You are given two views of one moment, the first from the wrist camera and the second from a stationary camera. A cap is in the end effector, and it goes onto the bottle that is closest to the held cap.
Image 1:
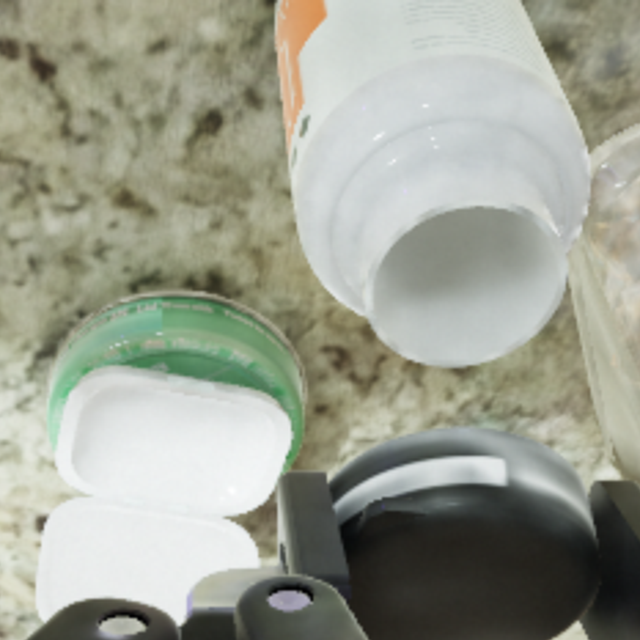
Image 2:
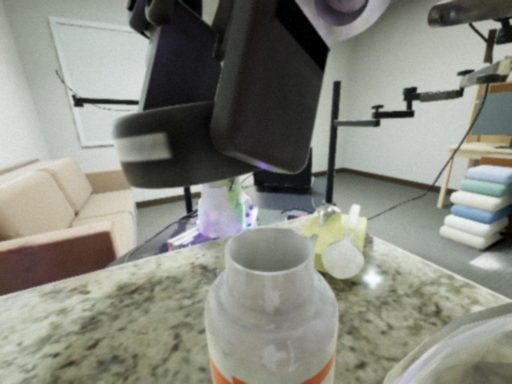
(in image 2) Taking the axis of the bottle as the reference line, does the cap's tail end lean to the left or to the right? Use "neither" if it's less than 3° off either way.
Left

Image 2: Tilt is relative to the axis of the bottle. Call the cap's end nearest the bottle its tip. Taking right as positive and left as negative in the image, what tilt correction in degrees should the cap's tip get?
-6°

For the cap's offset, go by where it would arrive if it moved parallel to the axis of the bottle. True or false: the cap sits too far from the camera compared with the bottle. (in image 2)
False

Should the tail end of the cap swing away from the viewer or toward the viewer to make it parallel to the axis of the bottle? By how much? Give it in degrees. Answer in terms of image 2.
0°

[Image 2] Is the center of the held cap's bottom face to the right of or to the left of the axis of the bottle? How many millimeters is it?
Left, 17 mm
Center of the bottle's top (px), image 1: (465, 288)
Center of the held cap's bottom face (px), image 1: (449, 516)
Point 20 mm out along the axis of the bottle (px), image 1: (487, 370)
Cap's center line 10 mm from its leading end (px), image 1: (454, 571)
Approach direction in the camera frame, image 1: [-0.04, -0.72, 0.70]
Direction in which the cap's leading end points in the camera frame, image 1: [0.03, -0.77, 0.64]
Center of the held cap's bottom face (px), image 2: (208, 166)
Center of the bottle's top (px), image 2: (268, 245)
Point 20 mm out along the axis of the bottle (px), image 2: (267, 192)
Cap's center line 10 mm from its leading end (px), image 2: (200, 128)
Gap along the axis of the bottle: 31 mm
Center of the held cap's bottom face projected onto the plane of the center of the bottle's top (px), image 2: (218, 264)
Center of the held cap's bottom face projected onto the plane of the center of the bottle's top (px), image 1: (420, 380)
